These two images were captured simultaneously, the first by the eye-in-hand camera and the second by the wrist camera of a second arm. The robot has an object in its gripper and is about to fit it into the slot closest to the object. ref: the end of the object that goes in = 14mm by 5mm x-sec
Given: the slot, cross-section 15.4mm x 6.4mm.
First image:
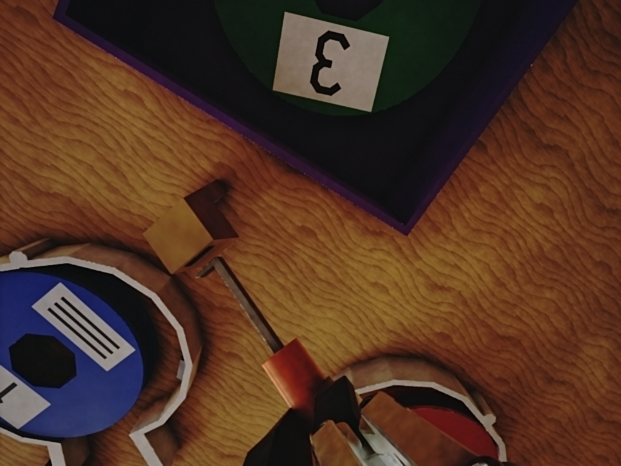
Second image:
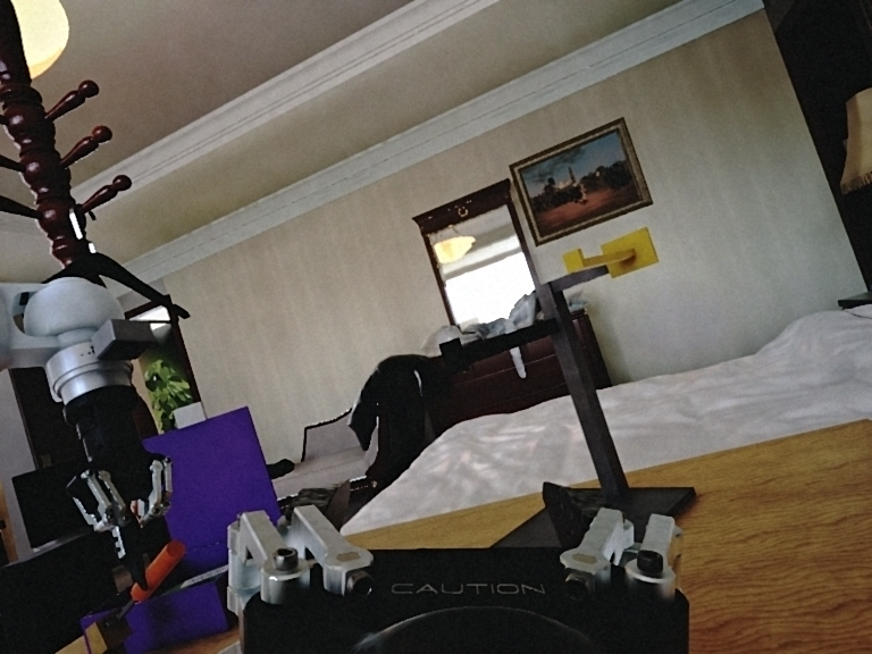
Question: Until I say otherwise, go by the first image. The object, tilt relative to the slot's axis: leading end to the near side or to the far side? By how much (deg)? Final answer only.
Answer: far side, 8.1°

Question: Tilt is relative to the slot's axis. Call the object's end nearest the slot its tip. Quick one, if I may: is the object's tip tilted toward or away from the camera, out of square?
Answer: Away
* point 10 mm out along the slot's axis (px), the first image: (212, 273)

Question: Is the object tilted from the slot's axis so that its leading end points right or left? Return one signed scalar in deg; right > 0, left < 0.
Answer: 1.4

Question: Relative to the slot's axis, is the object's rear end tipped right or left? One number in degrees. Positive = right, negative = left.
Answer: -1.4
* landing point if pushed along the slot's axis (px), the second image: (111, 623)
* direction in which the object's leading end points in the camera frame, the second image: [-0.63, 0.70, 0.34]
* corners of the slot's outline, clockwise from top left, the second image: (101, 622), (116, 613), (119, 619), (104, 628)
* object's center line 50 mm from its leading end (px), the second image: (135, 594)
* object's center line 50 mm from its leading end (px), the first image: (270, 357)

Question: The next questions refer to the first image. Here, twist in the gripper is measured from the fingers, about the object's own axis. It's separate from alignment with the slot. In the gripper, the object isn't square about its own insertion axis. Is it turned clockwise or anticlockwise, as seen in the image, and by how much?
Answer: anticlockwise, 6.0°

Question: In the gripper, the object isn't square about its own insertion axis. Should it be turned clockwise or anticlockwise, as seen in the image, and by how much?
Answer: clockwise, 6.0°
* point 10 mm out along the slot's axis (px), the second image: (115, 616)
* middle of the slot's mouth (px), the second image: (110, 620)
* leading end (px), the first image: (208, 265)
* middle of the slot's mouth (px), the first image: (199, 256)
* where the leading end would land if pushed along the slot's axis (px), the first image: (201, 256)

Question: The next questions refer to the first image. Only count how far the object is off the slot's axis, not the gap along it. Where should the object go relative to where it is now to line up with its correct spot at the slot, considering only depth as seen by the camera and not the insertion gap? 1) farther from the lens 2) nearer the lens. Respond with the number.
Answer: 2

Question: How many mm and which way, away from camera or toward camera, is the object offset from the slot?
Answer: 3 mm away from the camera.
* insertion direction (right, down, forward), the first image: [-0.60, -0.79, 0.09]
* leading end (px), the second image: (113, 621)
